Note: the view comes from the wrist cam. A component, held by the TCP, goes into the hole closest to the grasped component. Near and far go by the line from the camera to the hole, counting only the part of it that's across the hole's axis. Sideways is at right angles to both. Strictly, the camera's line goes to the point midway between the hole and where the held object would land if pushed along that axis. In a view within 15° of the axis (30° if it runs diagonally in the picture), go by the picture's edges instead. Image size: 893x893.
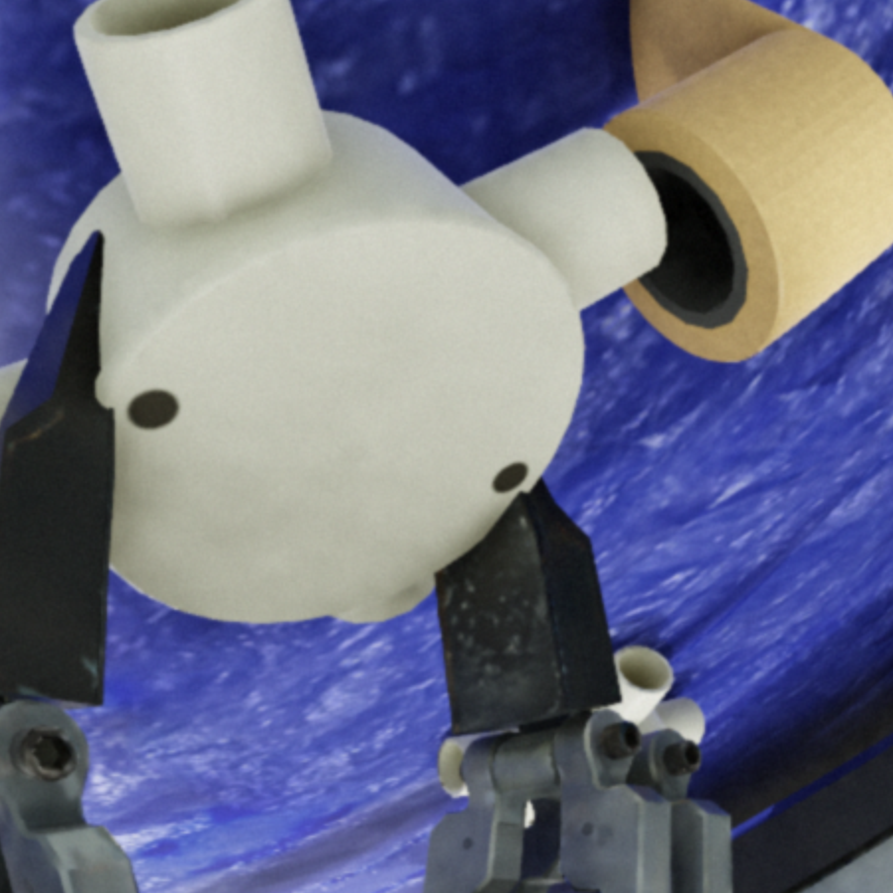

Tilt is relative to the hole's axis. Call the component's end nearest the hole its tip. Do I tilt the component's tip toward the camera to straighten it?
No.
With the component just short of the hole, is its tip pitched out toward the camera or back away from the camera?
Out toward the camera
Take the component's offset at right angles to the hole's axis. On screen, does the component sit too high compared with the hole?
Yes
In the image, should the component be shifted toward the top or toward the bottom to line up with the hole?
Toward the bottom
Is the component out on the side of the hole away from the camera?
Yes
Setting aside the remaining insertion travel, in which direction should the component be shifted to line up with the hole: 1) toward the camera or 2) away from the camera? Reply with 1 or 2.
1
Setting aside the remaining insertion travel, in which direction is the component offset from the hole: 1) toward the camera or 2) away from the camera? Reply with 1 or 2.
2
